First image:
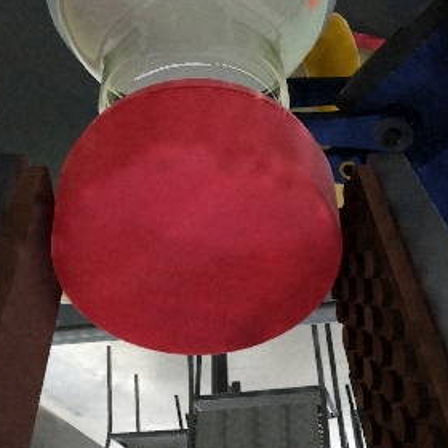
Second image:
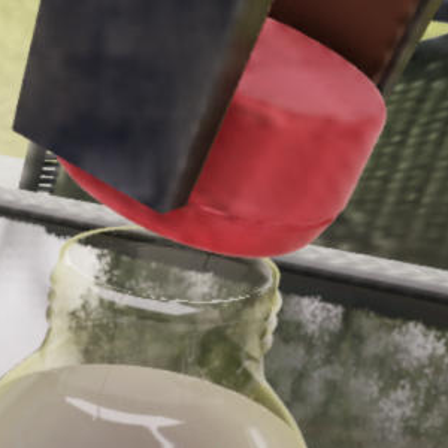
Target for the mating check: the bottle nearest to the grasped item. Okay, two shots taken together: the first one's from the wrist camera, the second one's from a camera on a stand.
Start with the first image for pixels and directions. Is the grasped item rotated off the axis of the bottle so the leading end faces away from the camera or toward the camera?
Away
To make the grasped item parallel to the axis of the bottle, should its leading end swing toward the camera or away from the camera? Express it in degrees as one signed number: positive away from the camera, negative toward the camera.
-18
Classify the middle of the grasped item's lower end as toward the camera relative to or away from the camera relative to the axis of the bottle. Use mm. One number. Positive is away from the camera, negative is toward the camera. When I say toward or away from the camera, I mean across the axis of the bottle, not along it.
0
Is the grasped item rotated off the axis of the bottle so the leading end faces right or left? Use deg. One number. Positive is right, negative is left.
0
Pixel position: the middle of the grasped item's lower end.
(195, 185)
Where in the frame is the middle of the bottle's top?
(193, 129)
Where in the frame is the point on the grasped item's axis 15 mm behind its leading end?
(196, 254)
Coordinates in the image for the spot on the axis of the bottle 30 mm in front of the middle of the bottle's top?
(197, 301)
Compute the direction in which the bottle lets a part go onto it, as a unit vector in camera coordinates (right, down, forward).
[0.00, -0.81, 0.59]
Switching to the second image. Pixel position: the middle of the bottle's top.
(167, 260)
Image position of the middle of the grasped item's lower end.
(179, 180)
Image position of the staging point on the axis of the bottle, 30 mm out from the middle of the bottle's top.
(208, 24)
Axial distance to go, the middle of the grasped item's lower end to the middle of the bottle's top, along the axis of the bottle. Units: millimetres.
11 mm
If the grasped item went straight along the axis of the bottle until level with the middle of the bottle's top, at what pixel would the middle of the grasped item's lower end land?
(165, 260)
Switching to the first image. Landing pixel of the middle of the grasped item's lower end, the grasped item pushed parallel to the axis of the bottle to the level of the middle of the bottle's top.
(194, 130)
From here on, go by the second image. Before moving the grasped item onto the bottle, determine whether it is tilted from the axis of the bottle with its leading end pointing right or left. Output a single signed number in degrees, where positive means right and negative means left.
-16
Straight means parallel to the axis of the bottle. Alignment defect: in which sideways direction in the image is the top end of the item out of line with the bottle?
Right
